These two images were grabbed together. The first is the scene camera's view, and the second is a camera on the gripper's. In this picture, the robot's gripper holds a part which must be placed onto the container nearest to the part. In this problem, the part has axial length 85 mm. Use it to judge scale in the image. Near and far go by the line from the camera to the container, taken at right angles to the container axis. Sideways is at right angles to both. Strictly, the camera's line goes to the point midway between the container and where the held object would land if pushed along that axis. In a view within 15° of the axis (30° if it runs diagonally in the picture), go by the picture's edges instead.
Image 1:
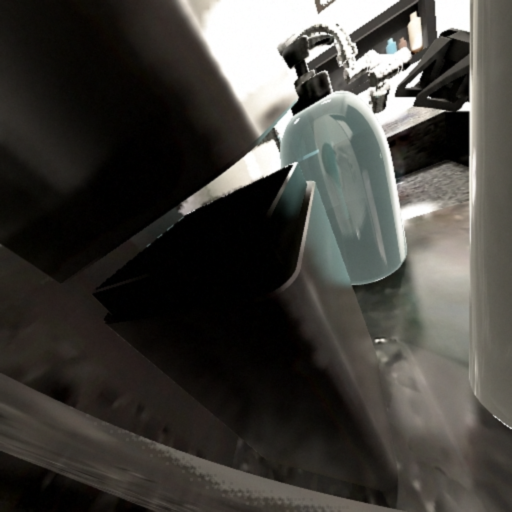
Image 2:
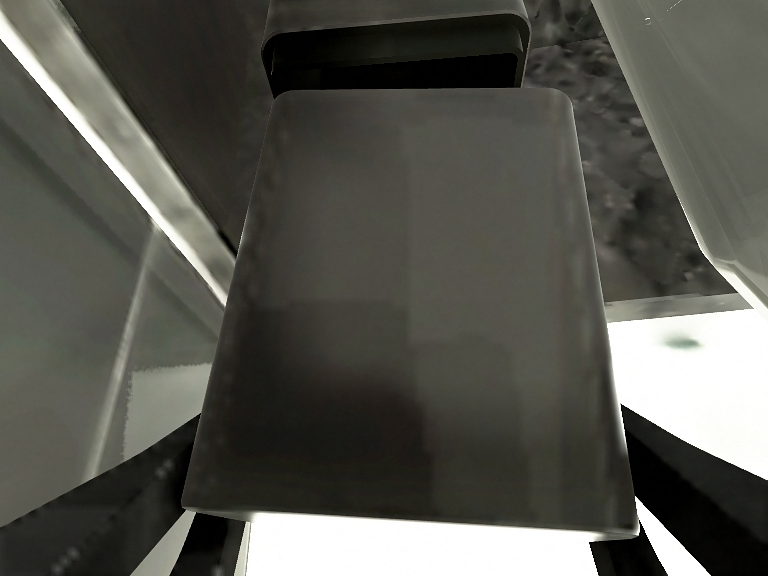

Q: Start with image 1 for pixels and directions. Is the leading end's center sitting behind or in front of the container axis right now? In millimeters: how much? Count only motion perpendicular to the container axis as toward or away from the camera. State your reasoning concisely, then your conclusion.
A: Image 1: leading end at [190, 184], container at [204, 220]
Image 2: leading end at [418, 186], container at [401, 153]
Let g be the gap along the axis, d the offset away from image 1's camera, and s the offset to the right in image 1
s ≈ 2.3 mm
In image 1 it looks 11.1 mm out along the axis: 0.98 g + 0.18 d = 11.1
In image 2 it looks 9.1 mm out along the axis: 0.67 g - 0.59 d - 0.45 s = 9.1
Solving: g = 12.0 mm, d = -3.6 mm
So: 3.6 mm in front
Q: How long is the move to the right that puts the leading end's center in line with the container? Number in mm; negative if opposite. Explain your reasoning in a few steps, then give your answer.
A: Leading end at [190, 184], container at [204, 220]
Gap along the axis ≈ 11.9 mm
Pushed straight on, it lands at [211, 218]
Its miss has a component of 7.0 px to the right
Scale that way ≈ 2.99 px/mm
Offset = 7.0 / 2.99 = 2.3 mm
So: -2.3
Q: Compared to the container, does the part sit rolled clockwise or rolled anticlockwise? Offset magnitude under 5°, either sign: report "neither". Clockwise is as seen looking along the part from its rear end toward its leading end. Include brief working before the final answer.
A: Across its leading end, its midline runs from [134, 225] to [288, 111]
Matched to the container, that would run from [134, 225] to [288, 111]
So it's rolled about 0°
So: neither
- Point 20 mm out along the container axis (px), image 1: [167, 163]
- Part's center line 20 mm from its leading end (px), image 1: [137, 118]
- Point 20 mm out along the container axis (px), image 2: [404, 206]
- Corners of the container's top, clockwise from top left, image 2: [268, 63], [527, 44], [495, 216], [314, 227]
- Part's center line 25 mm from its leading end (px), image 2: [415, 265]
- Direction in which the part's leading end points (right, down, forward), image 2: [0.06, -0.88, 0.46]
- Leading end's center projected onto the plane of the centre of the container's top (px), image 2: [415, 155]
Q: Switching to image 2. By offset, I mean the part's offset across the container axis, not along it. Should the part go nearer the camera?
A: Yes
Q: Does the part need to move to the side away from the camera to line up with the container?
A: No
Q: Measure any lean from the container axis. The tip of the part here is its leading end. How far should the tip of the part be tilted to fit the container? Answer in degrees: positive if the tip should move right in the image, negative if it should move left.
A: -5°
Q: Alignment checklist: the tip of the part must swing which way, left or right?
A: left
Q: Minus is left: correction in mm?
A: -4.0 mm
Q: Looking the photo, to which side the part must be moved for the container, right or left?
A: Left
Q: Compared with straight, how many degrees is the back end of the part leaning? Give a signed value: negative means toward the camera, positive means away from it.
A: +5°
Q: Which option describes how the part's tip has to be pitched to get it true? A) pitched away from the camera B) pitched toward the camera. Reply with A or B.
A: A
